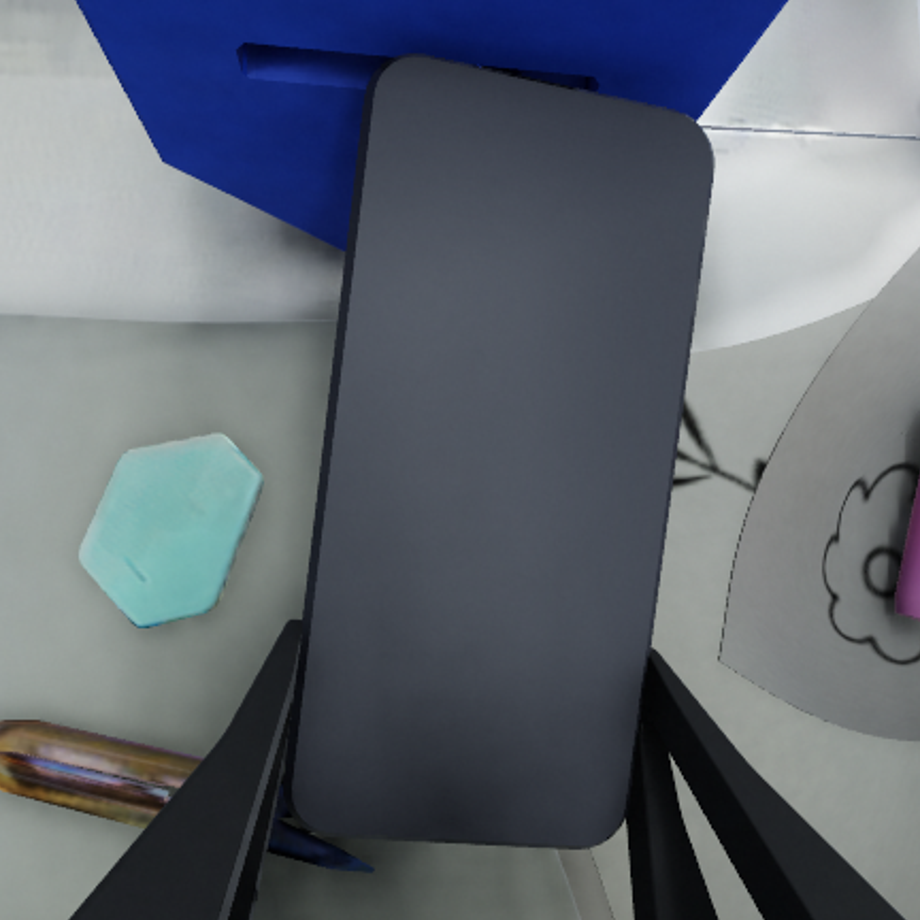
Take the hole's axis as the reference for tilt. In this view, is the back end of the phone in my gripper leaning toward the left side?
Yes

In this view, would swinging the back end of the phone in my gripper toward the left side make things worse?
Yes

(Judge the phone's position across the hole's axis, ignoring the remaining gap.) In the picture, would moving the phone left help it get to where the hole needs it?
Yes

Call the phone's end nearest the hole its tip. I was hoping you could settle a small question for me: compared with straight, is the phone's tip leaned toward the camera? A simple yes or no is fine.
Yes

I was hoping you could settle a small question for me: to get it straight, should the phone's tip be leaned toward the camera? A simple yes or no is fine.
No

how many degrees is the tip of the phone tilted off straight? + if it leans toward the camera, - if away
+4°
